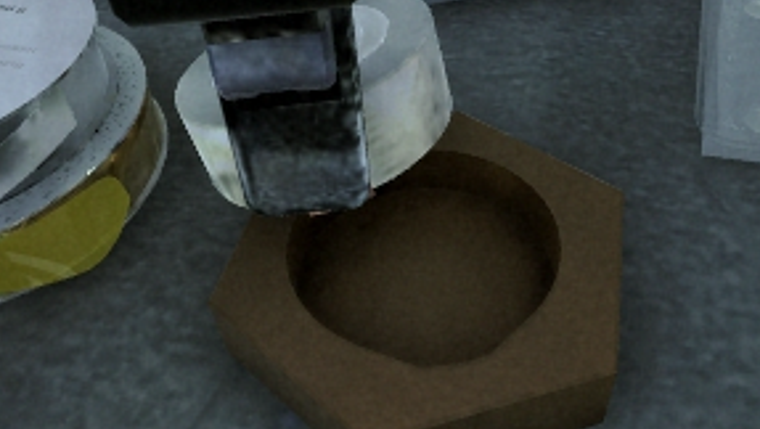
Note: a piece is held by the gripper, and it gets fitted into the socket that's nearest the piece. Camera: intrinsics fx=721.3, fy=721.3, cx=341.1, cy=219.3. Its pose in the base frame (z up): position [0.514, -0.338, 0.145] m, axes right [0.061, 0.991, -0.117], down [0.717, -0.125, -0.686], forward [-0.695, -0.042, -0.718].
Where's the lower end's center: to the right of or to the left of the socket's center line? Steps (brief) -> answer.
Lower end at [329, 134], socket at [420, 243]
Gap along the axis ≈ 10.5 mm
Pushed straight in, it lands at [335, 170]
Its miss has a component of 76.1 px to the left
Scale that way ≈ 4.77 px/mm
Offset = 76.1 / 4.77 = 16.0 mm
Answer: left
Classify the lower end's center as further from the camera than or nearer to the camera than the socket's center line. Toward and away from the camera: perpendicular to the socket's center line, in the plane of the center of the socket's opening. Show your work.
Lower end at [329, 134], socket at [420, 243]
Gap along the axis ≈ 10.5 mm
Pushed straight in, it lands at [335, 170]
Its miss has a component of 82.7 px further from the camera
Scale that way ≈ 3.38 px/mm
Offset = 82.7 / 3.38 = 24.5 mm
Answer: further
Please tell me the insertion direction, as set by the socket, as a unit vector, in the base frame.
[0.00, 0.00, -1.00]
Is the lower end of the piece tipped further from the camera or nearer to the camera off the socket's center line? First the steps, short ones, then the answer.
If it were straight, the piece would be seen about 51° from end-on
It's seen about 61° from end-on
Its upper end leans 61 - 51 = 10° further from the camera, so its lower end points nearer to the camera
Answer: nearer
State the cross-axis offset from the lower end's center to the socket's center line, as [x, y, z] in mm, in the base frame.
[24.6, 15.7, 0.0]
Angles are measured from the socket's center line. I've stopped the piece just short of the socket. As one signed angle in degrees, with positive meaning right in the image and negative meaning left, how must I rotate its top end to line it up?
10°
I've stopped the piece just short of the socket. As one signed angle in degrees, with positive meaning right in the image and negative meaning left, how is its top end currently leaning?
-10°
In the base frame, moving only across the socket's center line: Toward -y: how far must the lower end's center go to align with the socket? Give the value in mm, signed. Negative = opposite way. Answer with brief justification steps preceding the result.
Move to the right ≈ 15.9 mm, along [0.01, 1.00, 0.00]
Move further from the camera ≈ -24.5 mm, along [-1.00, 0.01, 0.00]
y: 15.9 × 1.0 + -24.5 × 0.01 = 15.7 mm
Answer: -15.7
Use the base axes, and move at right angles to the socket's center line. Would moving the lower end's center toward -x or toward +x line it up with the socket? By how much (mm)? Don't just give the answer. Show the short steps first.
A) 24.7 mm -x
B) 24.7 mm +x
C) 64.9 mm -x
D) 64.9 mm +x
Move to the right ≈ 15.9 mm, along [0.01, 1.00, 0.00]
Move further from the camera ≈ -24.5 mm, along [-1.00, 0.01, 0.00]
x: 15.9 × 0.01 + -24.5 × -1.0 = 24.7 mm
Answer: B
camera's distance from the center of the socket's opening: 14.3 cm
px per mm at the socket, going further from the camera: 3.8
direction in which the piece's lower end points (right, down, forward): [0.29, 0.76, 0.58]
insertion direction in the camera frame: [0.12, 0.69, 0.72]
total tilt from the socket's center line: 13 degrees
